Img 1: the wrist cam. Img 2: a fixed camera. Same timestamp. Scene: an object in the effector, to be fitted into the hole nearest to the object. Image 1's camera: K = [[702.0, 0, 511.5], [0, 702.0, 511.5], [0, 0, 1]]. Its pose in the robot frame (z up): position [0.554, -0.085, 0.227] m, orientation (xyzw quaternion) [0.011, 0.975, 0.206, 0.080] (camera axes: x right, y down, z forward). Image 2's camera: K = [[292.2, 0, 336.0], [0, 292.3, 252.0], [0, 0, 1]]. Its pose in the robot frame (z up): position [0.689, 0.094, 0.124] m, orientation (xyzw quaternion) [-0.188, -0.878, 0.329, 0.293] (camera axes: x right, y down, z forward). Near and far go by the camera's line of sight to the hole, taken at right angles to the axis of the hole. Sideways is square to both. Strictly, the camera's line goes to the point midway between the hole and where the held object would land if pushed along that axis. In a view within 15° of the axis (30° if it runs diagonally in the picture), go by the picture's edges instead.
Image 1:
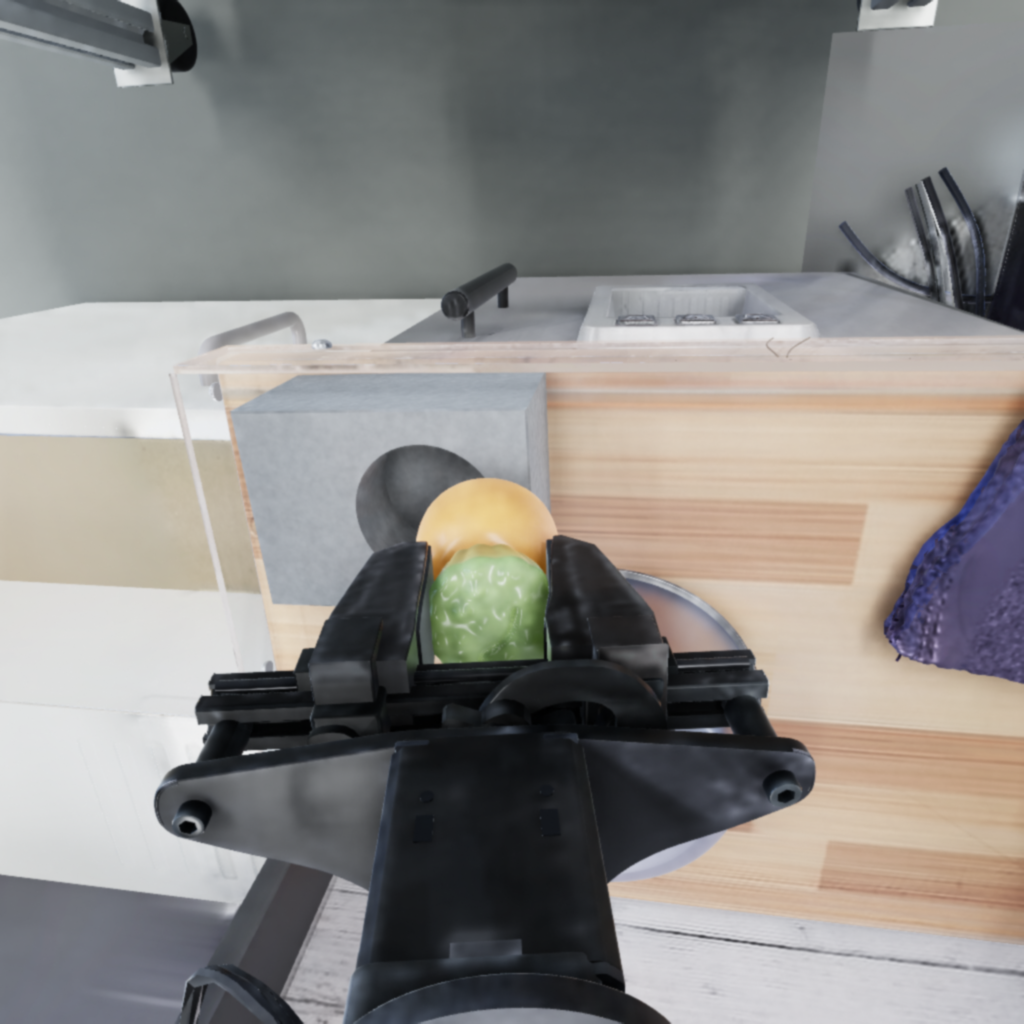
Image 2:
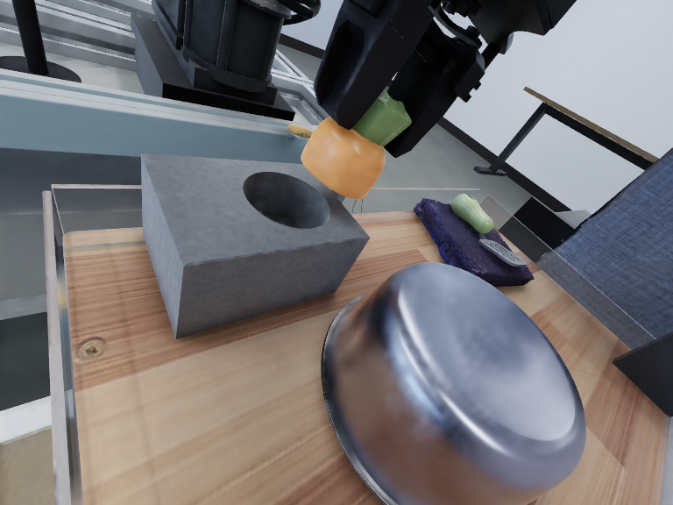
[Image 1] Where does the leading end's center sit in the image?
(487, 541)
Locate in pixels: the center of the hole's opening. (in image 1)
(426, 516)
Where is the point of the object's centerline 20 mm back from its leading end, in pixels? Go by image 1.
(488, 576)
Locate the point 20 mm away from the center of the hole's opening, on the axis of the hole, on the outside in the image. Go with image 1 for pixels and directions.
(406, 546)
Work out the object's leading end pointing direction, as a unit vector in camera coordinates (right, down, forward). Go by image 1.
[-0.04, -0.40, 0.92]
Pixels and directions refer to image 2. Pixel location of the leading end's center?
(333, 177)
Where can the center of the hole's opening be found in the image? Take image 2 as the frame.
(288, 198)
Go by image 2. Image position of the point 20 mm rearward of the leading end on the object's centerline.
(355, 141)
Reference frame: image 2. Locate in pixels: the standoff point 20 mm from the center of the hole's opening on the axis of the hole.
(301, 162)
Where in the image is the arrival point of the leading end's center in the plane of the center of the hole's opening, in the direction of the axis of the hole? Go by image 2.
(323, 198)
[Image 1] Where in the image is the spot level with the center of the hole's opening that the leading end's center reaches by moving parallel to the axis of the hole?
(496, 520)
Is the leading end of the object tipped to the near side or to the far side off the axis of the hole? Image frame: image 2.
Near side
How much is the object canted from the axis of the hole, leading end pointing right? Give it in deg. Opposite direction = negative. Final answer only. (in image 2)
-8.1
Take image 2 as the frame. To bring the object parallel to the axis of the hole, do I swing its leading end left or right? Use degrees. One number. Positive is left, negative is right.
-8.1
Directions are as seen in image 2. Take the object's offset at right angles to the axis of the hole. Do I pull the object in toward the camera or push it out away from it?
Pull it in toward the camera, 13.0 mm.
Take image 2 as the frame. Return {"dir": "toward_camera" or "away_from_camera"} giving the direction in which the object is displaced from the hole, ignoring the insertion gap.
{"dir": "away_from_camera"}
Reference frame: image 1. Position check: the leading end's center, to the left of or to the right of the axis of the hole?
Right
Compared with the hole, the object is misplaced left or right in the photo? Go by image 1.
Right
